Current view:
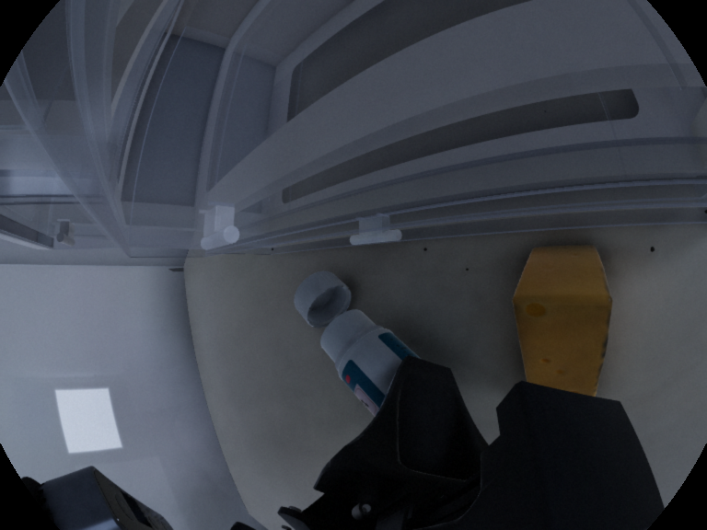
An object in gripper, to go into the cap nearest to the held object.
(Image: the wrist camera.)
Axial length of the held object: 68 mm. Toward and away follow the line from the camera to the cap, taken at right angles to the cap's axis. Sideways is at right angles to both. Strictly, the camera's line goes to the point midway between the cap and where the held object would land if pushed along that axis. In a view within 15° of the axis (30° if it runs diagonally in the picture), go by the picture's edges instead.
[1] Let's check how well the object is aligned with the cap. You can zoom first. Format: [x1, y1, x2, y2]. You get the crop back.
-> [240, 230, 430, 420]
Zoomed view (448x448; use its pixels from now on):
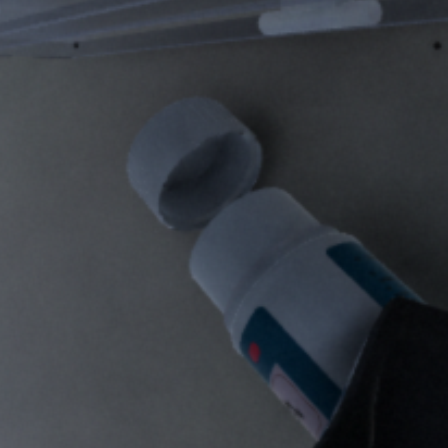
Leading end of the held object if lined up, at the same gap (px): [270, 243]
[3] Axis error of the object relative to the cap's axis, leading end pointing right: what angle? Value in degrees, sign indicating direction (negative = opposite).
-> 0
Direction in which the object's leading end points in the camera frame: [-0.61, -0.49, 0.62]
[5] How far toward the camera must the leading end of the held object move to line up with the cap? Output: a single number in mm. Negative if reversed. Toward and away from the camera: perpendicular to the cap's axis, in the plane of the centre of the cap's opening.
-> -11.0
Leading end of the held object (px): [243, 238]
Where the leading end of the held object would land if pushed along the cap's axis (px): [185, 175]
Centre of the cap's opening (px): [212, 183]
